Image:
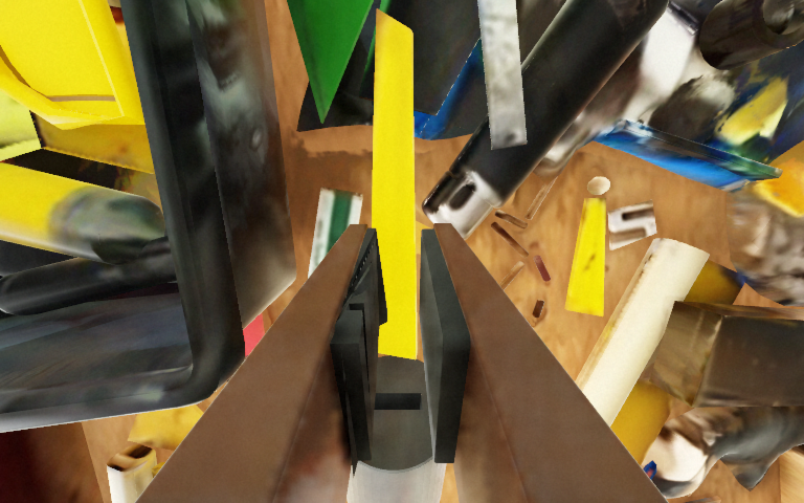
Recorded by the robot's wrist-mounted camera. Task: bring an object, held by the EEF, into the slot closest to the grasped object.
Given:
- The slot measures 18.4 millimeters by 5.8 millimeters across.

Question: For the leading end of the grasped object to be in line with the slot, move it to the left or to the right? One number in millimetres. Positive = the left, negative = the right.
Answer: 0
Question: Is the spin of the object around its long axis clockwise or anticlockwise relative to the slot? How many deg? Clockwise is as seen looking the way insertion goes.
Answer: clockwise, 12°
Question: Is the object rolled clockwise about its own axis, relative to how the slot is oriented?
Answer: yes
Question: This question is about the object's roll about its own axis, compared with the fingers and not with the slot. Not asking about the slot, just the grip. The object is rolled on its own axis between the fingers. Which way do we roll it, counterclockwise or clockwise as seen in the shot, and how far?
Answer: Counterclockwise, 11°
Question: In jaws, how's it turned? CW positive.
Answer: +11°
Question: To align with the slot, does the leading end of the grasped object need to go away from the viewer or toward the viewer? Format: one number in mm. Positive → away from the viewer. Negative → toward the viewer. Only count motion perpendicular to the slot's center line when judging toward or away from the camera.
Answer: -4
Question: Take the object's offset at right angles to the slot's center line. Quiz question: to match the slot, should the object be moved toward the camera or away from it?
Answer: Toward it
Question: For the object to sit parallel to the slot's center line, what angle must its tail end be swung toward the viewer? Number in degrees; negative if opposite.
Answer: 1
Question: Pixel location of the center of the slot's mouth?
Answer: (394, 401)
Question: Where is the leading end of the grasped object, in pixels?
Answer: (393, 352)
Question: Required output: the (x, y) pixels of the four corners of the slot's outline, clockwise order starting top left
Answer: (368, 393), (421, 393), (422, 409), (366, 409)
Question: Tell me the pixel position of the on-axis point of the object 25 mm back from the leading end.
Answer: (393, 287)
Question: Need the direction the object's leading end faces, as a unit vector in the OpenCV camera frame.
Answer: [-0.02, 0.90, 0.43]
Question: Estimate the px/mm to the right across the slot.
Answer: 3.0
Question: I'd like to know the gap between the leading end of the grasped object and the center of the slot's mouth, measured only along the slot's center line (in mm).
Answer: 18 mm
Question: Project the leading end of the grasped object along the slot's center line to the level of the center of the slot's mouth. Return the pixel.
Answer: (393, 389)
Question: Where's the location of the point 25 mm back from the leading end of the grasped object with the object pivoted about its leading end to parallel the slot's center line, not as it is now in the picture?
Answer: (393, 287)
